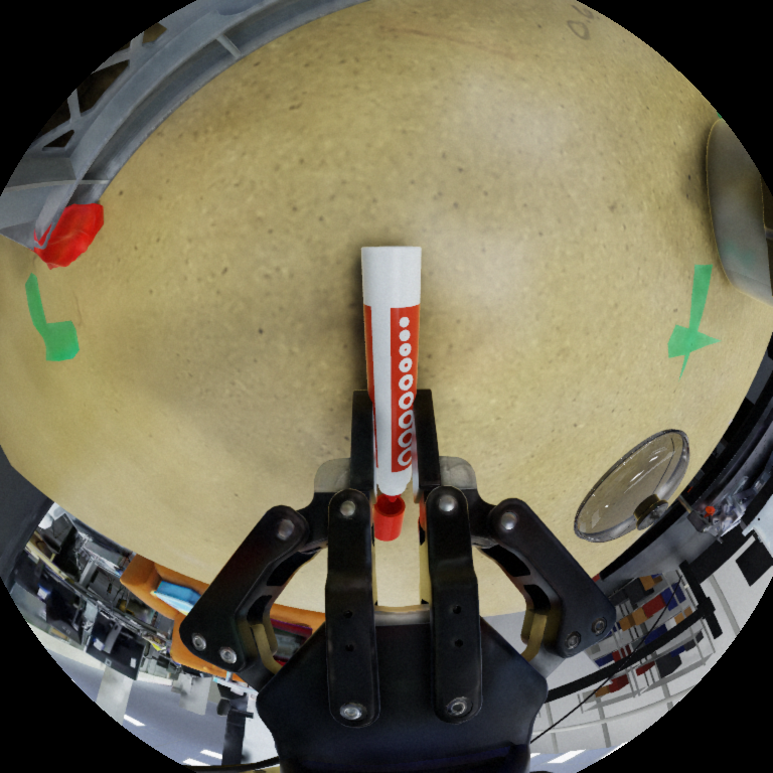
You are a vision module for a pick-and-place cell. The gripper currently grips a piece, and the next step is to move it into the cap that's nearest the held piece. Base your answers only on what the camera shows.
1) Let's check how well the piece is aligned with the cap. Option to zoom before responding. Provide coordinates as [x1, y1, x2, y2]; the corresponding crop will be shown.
[320, 410, 440, 530]
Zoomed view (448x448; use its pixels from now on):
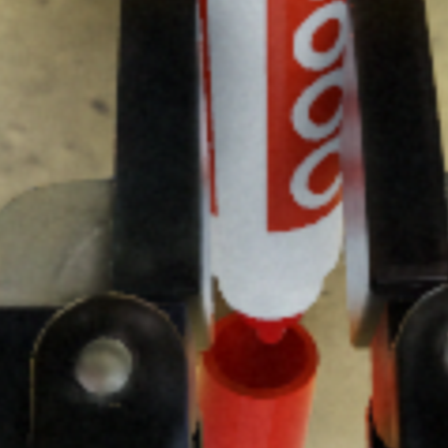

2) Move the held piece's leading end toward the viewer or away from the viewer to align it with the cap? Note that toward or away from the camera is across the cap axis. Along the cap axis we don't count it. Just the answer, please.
away

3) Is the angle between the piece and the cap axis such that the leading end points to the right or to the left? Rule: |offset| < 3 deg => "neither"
right

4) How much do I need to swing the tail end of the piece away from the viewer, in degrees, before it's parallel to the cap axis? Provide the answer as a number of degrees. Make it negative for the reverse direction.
-1

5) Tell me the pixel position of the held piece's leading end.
[270, 334]

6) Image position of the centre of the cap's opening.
[260, 352]

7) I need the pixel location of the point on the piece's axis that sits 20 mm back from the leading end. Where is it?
[270, 222]

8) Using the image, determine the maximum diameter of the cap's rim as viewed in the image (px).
96

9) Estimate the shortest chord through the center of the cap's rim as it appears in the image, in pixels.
72

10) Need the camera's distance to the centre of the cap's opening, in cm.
15.7 cm

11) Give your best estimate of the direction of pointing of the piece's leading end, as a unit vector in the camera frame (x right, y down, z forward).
[0.01, 0.89, 0.47]

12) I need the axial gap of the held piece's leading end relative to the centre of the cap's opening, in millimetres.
12.8

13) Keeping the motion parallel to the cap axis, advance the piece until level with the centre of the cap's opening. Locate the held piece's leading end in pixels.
[260, 391]

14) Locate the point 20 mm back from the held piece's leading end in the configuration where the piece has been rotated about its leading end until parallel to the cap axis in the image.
[288, 226]

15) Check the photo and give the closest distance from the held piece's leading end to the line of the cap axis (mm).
7.0
